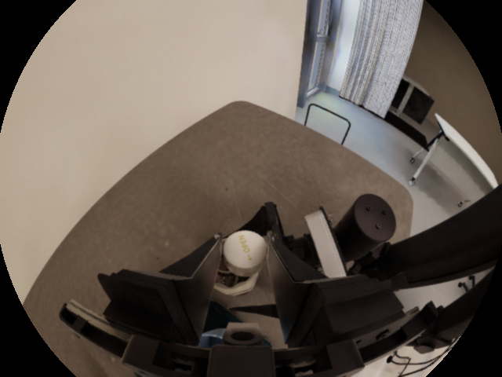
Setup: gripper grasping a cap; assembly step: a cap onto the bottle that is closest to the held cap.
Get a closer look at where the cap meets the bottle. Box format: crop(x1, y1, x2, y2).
crop(160, 190, 290, 320)
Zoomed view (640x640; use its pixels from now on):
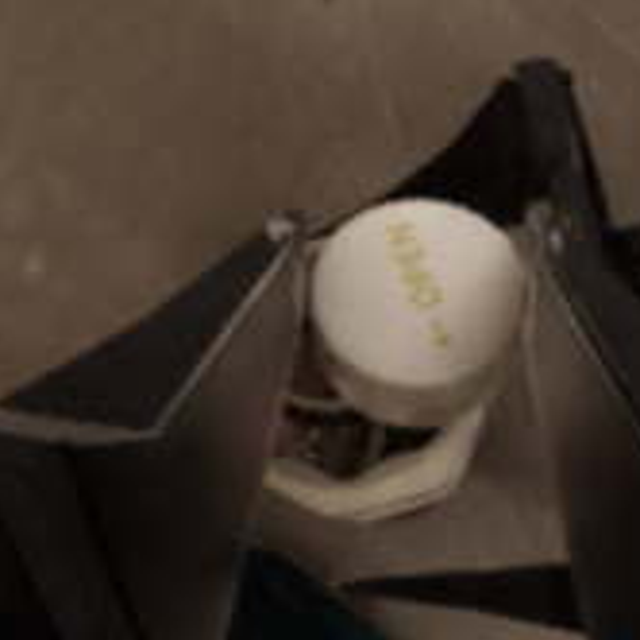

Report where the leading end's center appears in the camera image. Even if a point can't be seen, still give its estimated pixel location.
[418, 335]

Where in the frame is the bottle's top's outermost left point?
[246, 322]

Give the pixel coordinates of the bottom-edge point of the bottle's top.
[317, 400]

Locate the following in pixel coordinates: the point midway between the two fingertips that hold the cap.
[419, 247]

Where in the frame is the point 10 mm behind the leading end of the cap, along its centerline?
[418, 303]

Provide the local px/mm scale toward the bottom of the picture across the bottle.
5.9

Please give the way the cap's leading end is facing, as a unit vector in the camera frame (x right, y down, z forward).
[-0.03, 0.75, 0.66]

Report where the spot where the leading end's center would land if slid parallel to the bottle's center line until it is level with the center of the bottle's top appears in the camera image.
[419, 349]

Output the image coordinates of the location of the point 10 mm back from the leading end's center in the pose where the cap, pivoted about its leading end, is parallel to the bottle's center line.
[416, 320]

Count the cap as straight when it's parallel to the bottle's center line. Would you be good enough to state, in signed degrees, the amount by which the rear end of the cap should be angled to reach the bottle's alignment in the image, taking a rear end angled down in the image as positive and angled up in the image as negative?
+14°

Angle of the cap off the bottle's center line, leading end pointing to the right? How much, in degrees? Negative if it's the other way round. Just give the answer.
-1

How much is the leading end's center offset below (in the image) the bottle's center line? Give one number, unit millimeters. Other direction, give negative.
3

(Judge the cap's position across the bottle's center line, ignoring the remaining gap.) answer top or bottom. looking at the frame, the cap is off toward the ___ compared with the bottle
bottom
